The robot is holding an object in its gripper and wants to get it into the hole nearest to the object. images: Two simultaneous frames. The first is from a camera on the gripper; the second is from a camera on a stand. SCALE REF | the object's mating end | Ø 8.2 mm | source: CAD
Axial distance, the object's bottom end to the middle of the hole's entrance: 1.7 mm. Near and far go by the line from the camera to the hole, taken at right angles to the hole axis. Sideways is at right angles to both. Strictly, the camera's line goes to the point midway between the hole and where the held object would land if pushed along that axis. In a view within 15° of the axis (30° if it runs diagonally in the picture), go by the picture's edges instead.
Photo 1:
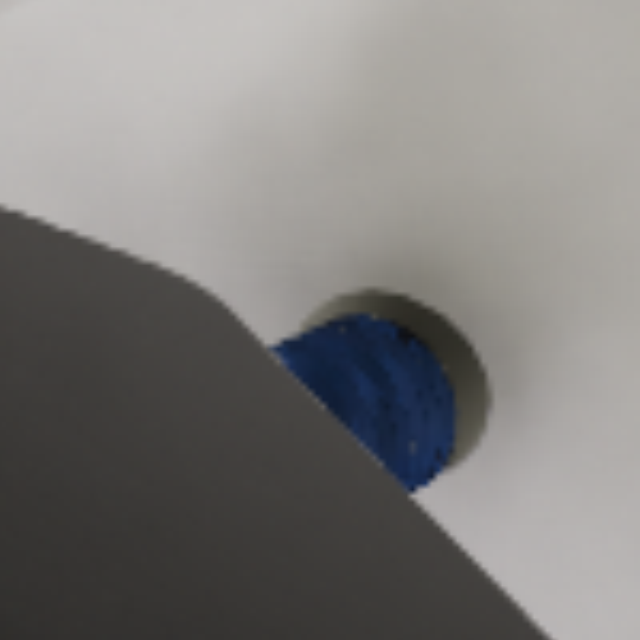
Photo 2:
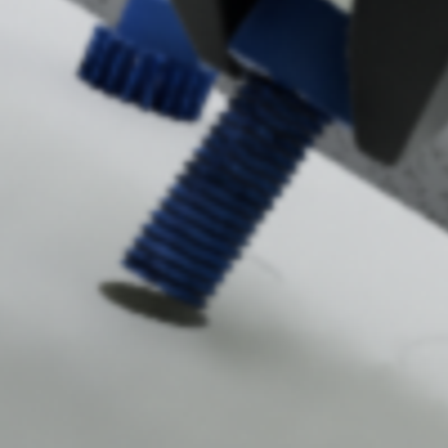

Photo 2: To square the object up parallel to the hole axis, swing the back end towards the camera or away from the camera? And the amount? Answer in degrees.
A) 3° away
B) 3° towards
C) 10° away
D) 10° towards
D
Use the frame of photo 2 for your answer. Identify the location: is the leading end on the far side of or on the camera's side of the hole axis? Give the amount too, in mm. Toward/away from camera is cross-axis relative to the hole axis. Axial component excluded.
0.0 mm
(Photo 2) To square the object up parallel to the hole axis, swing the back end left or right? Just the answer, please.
left
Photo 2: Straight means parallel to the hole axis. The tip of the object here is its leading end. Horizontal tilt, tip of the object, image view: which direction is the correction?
Right
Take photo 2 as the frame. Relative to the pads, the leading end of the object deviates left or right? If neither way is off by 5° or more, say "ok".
ok
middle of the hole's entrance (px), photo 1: x=388, y=386
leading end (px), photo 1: x=372, y=406
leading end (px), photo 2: x=161, y=285
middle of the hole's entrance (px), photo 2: x=155, y=303
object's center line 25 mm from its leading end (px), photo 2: x=325, y=44
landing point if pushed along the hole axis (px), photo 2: x=154, y=303
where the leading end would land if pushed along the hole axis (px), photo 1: x=387, y=387
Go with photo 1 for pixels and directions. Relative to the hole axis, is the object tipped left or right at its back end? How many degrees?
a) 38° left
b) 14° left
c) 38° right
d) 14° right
b
